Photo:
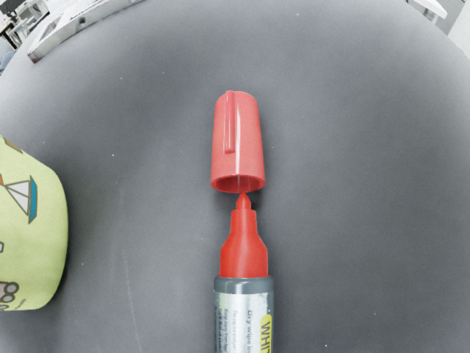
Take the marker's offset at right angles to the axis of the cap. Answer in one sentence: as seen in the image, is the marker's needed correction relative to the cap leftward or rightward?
Its needed correction is leftward.

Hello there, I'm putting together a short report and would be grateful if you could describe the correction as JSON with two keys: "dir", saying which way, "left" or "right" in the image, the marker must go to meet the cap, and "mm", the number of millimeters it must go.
{"dir": "left", "mm": 1.7}

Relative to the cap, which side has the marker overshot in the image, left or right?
Right
